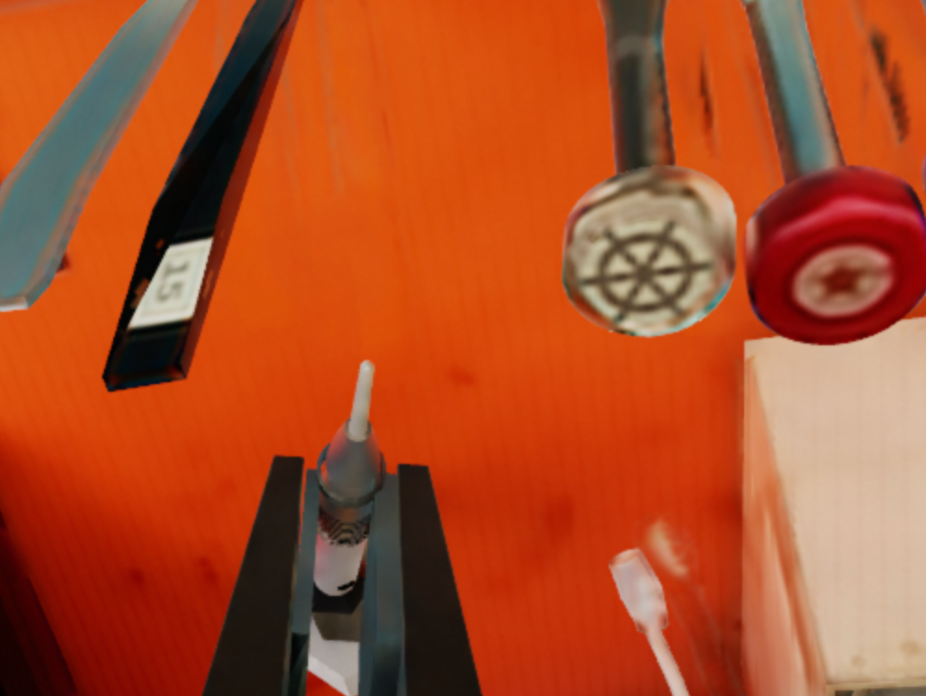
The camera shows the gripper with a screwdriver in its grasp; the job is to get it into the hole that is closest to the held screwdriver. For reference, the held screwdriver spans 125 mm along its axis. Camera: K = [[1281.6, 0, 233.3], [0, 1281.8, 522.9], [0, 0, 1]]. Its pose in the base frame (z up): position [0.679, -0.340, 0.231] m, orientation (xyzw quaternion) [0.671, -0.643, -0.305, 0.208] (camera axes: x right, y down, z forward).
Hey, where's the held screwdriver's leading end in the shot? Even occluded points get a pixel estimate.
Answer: (334, 580)

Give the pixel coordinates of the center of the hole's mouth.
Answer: (349, 601)

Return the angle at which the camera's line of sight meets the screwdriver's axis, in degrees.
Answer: 9.9°

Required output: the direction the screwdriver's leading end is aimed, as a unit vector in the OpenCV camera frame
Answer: [0.05, 0.21, 0.98]

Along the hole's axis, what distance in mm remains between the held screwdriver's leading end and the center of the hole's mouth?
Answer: Can't tell exactly when looking along the axis: probably 0 to 20 mm. A side view would settle it.

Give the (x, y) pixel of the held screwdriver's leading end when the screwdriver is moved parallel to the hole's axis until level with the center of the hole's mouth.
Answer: (334, 583)

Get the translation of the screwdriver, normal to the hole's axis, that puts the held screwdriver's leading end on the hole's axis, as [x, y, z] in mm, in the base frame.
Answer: [-1.6, -3.1, 2.8]

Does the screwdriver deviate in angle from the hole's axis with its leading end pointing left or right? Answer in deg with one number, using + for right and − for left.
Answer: -5.1

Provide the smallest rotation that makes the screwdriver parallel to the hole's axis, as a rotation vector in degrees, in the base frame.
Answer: [-3, 3, 5]

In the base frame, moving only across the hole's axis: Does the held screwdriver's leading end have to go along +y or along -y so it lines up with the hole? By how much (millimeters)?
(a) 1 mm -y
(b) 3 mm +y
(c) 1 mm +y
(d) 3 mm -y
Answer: d

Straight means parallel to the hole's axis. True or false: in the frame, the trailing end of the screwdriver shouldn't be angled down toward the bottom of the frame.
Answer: True

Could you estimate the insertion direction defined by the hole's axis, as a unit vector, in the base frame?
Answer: [-0.85, -0.05, -0.53]

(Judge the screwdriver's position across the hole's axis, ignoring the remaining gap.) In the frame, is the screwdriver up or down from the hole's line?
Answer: It's up from the line in the frame.

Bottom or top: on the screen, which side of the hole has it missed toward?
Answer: top
